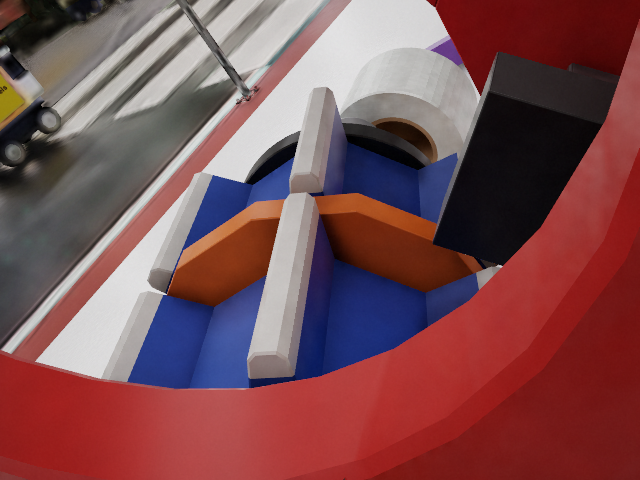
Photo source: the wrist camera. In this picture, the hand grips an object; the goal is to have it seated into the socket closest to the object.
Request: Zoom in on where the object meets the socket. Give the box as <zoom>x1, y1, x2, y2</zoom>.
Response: <zoom>190, 20, 530, 360</zoom>
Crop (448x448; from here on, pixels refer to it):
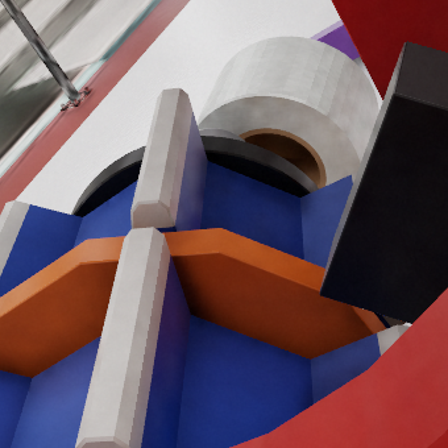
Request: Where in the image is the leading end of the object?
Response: (213, 164)
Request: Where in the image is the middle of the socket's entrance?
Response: (272, 174)
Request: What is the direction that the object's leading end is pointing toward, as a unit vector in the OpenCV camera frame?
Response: [0.08, -0.55, 0.83]
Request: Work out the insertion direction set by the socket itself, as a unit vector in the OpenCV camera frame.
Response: [0.27, -0.65, 0.71]
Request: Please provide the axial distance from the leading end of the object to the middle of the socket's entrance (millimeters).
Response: 4 mm
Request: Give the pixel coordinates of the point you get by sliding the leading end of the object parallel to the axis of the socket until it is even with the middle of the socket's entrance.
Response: (217, 154)
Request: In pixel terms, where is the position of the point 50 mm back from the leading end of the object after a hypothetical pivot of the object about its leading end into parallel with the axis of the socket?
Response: (144, 325)
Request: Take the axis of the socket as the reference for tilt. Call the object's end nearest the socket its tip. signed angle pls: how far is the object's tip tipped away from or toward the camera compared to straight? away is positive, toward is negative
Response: +12°
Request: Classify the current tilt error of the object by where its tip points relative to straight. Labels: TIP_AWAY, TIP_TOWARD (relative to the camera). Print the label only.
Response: TIP_AWAY
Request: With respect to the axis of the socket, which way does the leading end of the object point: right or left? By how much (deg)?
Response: Left, 8 deg
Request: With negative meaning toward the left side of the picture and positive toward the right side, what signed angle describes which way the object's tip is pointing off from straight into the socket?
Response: -8°
